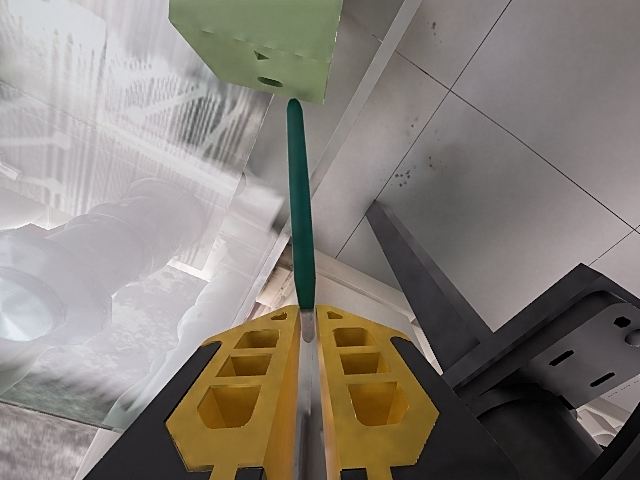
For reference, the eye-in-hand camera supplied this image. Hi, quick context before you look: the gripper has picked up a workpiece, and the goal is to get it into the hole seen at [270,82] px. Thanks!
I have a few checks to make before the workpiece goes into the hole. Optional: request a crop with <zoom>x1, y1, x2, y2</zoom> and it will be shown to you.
<zoom>200, 50, 370, 220</zoom>
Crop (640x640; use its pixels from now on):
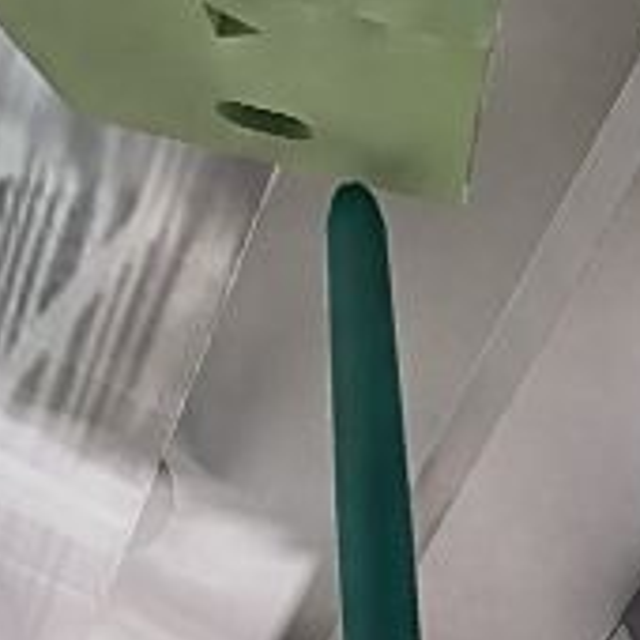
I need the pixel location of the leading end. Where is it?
(352, 186)
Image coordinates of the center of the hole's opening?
(265, 121)
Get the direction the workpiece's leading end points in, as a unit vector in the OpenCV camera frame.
[-0.05, -0.97, -0.24]
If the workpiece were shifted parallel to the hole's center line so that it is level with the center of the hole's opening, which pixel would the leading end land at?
(356, 162)
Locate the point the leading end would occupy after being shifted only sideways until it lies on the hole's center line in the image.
(261, 147)
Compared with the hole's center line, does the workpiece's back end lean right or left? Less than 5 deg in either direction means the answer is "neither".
right
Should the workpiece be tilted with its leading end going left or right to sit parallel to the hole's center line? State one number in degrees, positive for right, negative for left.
14
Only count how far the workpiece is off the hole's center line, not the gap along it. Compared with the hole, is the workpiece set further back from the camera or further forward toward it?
Further back
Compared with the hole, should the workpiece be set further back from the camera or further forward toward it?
Further forward
